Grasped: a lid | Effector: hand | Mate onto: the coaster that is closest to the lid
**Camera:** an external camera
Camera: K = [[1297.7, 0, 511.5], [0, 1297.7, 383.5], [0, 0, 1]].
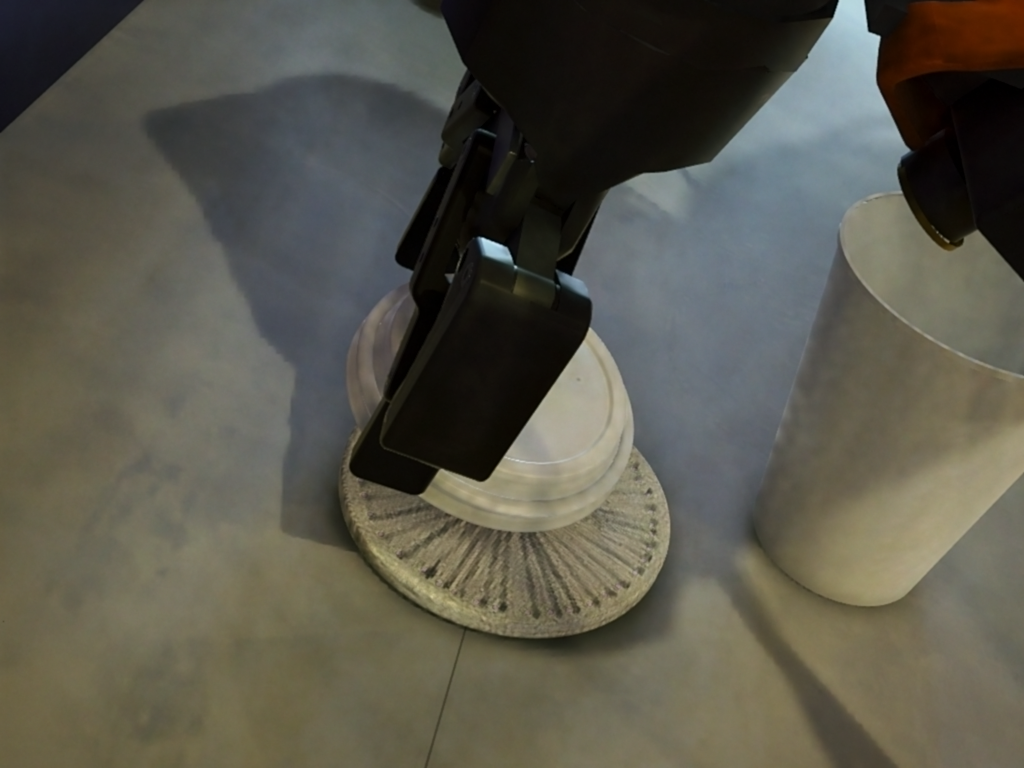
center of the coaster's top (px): [509, 487]
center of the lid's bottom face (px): [489, 403]
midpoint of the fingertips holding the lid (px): [397, 384]
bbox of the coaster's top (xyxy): [341, 373, 671, 623]
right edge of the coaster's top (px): [670, 540]
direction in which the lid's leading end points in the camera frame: [-0.39, 0.60, 0.70]
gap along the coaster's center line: 23.0 mm
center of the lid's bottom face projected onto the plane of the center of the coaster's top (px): [473, 456]

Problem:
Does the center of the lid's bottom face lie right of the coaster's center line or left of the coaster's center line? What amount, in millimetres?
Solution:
13.6 mm left

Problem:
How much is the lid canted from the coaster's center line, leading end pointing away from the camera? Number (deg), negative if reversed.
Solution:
5.5

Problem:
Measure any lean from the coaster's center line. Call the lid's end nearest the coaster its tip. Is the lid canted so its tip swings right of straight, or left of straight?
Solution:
Left

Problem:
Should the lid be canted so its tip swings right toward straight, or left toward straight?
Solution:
Right

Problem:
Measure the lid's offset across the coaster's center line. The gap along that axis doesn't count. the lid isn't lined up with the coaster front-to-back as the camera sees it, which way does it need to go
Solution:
forward, toward the camera
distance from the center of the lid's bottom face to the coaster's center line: 15.9 mm
